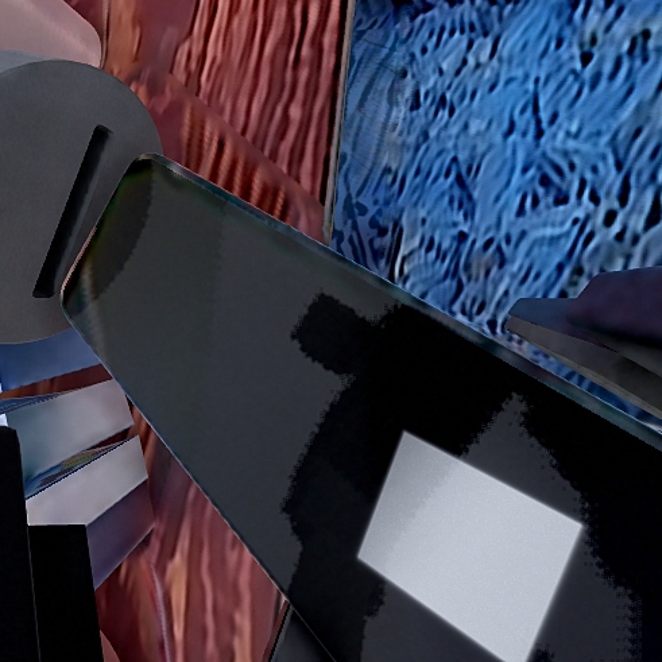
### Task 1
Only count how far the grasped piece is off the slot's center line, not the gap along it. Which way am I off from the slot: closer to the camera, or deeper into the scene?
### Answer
Closer to the camera.
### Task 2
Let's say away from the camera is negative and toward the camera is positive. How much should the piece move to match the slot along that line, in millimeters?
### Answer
-1.6 mm
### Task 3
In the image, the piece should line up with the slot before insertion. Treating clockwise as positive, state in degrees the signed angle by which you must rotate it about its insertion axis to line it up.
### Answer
+3°
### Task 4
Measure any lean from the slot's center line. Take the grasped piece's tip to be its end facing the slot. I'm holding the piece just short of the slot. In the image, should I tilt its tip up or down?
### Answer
Down
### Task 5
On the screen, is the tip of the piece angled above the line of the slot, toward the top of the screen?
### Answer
Yes
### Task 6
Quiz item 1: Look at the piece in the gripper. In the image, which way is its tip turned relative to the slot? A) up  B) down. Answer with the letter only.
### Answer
A
